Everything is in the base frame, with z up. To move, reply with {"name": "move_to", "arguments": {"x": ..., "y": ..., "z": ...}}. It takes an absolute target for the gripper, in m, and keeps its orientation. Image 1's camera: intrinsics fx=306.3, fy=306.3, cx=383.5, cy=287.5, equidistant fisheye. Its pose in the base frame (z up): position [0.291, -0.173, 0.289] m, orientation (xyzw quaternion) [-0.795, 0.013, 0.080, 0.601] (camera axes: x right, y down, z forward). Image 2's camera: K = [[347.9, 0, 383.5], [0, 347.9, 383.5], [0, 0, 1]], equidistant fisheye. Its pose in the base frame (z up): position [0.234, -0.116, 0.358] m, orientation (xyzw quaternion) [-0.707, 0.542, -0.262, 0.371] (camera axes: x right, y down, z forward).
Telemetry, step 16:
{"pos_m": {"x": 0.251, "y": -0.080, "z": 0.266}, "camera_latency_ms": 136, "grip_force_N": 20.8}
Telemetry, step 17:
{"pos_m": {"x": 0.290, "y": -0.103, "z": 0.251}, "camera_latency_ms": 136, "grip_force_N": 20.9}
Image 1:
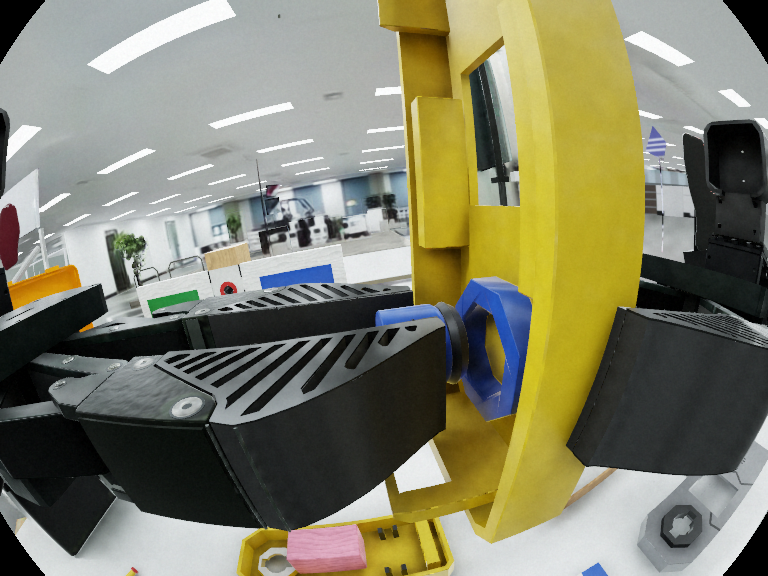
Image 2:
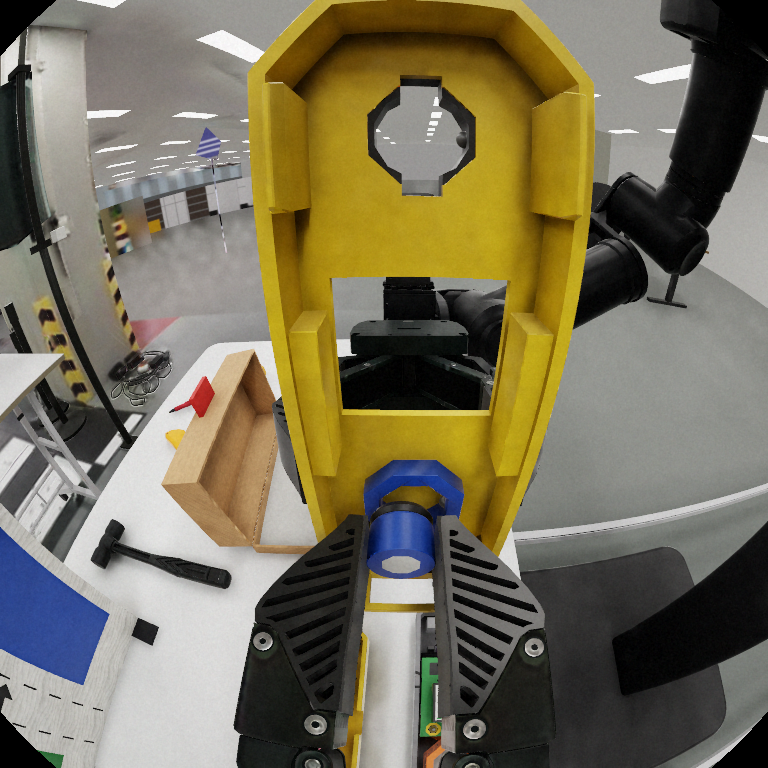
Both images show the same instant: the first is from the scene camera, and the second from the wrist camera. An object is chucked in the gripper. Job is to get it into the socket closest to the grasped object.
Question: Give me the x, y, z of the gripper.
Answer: {"x": 0.290, "y": -0.103, "z": 0.251}
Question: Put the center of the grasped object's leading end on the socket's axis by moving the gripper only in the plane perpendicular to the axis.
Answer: {"name": "move_to", "arguments": {"x": 0.291, "y": -0.107, "z": 0.249}}
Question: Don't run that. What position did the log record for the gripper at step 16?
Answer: {"x": 0.251, "y": -0.080, "z": 0.266}
